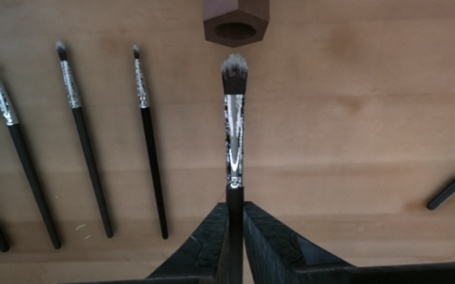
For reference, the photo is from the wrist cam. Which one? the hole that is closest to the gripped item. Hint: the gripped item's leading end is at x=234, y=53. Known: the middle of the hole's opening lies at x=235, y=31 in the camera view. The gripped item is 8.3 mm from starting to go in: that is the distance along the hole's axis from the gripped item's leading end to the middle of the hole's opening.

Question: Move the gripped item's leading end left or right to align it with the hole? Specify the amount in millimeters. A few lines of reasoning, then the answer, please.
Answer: Leading end at x=234, y=53, hole at x=235, y=31
Gap along the axis ≈ 8.3 mm
Pushed straight in, it lands at x=233, y=31
Its miss has a component of 1.3 px left
Scale that way ≈ 2.67 px/mm
Offset = 1.3 / 2.67 = 0.5 mm
=> 0.5 mm right

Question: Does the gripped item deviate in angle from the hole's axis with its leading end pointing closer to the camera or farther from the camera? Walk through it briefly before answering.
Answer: If it were straight, the gripped item would be seen about 65° from end-on
It's seen about 83° from end-on
Its rear end leans 83 - 65 = 18° farther from the camera, so its leading end points closer to the camera
=> Closer
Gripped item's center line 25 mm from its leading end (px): x=234, y=119
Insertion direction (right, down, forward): [-0.01, -1.00, 0.07]
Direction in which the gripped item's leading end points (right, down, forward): [-0.01, -0.97, -0.23]
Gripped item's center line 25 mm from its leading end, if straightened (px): x=235, y=119
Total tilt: 17°
